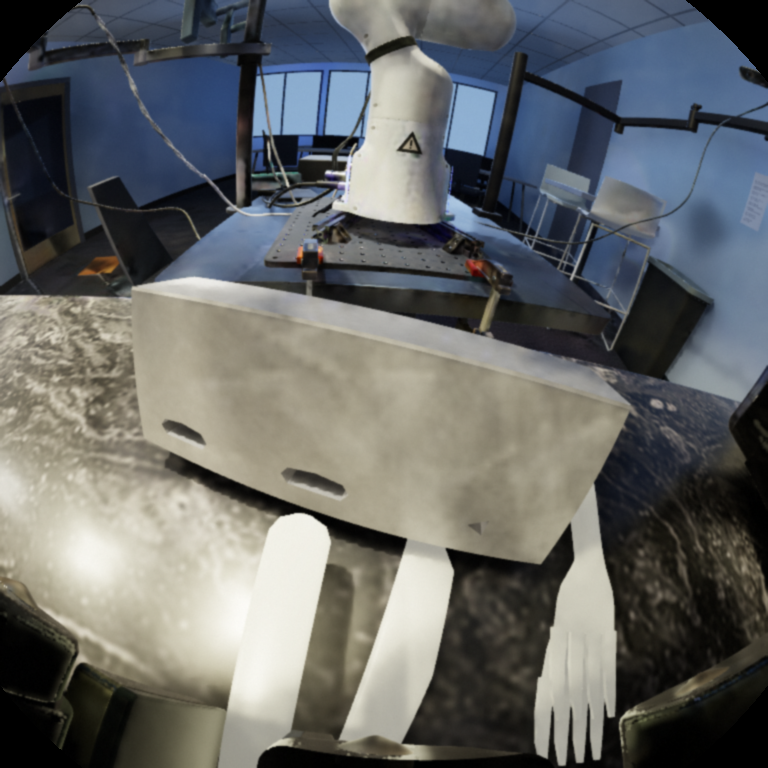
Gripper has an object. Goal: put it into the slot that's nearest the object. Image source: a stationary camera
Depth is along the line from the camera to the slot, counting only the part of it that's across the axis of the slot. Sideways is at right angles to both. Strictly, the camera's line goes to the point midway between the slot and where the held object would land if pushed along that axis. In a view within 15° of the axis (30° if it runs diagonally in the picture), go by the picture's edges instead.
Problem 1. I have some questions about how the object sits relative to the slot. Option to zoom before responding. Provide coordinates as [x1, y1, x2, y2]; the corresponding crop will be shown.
[140, 360, 490, 710]
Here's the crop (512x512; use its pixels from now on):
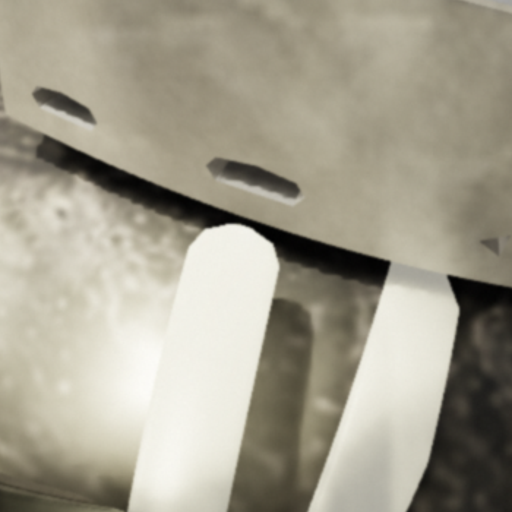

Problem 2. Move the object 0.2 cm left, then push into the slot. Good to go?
No. Tilt the object's rear end 15 deg left and 9 deg closer to the camera, pivoting on its leading end. Then make that move, and slide it straight in.
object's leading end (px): [238, 227]
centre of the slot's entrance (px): [254, 179]
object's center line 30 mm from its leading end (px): [197, 428]
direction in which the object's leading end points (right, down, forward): [0.04, -0.58, 0.82]
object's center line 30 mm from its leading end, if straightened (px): [138, 395]
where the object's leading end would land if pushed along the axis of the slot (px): [264, 184]
